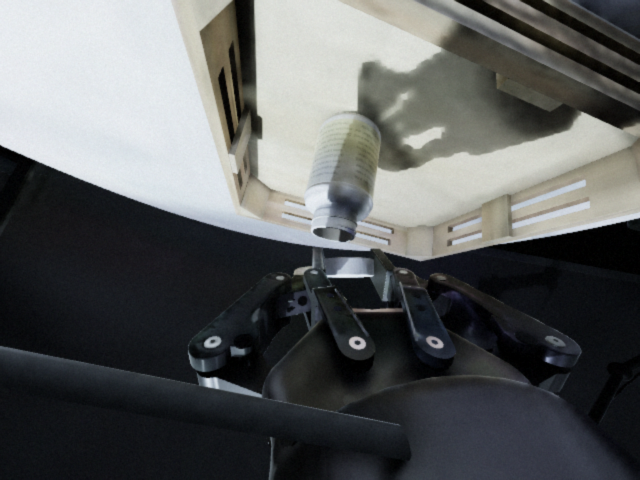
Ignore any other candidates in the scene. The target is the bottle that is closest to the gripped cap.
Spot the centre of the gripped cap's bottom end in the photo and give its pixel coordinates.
(346, 260)

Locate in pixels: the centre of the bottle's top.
(332, 234)

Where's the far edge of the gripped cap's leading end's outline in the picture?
(344, 263)

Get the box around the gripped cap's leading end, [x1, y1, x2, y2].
[319, 257, 374, 263]

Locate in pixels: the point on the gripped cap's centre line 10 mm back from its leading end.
(346, 274)

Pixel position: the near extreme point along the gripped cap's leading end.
(348, 257)

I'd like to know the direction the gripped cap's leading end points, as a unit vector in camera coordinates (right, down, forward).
[0.00, -0.98, 0.20]

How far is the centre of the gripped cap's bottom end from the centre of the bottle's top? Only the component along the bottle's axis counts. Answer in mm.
20 mm

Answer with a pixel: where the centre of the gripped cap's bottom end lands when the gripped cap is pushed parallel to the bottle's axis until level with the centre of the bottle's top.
(350, 235)

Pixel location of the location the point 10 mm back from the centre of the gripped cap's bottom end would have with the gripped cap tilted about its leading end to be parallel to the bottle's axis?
(344, 274)

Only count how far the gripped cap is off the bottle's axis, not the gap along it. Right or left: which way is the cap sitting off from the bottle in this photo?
right

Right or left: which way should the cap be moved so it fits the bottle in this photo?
left

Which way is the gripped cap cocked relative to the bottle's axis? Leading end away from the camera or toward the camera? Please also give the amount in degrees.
5° toward

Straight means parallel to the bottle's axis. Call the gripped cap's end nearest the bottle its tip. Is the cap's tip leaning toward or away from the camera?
It's leaning toward the camera.

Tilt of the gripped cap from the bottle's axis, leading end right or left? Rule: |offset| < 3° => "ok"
Left

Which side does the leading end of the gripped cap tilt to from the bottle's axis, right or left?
Left

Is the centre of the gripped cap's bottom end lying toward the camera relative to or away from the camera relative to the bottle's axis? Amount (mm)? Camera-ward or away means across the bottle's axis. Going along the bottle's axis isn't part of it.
Can't tell exactly from this view: somewhere between 14 mm toward and 3 mm toward. I'd look again from closer, or from another side.
